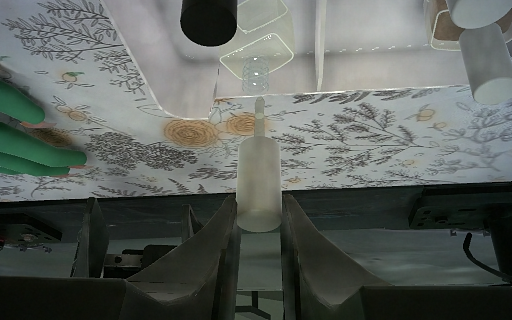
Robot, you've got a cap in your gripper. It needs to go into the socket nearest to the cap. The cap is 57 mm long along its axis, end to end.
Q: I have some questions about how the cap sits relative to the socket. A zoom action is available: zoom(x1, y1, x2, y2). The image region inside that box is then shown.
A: zoom(210, 50, 320, 160)
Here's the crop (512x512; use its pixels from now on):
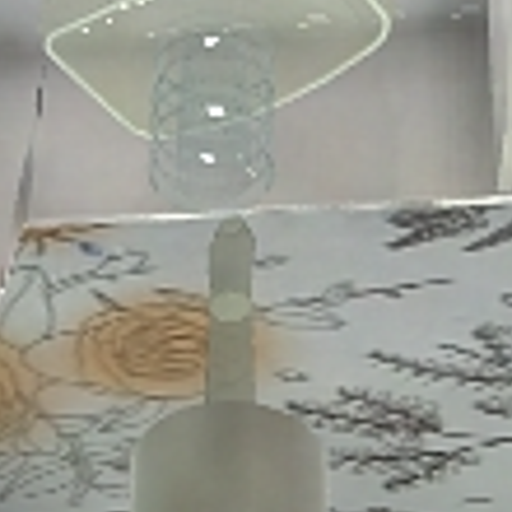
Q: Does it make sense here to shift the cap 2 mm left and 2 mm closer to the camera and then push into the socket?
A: Not yet. That move goes the wrong way. Tilt the cap's back end 9 degrees farther from the camera, pivoting on its leading end. Shift the cap 2 mm left and 2 mm farther from the camera. Then slide it straight in.
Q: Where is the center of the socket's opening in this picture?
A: (211,182)
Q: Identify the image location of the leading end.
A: (231,223)
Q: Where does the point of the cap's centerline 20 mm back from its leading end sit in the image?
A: (229,395)
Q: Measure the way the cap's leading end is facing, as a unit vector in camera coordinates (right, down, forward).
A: [0.01, -0.79, 0.61]
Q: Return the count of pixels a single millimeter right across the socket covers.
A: 11.1
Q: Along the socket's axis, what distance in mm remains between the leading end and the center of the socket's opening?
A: 6 mm
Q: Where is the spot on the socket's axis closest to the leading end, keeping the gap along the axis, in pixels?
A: (209,237)
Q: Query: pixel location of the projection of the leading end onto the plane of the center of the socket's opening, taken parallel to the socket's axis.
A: (232,168)
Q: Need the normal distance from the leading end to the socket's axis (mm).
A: 3
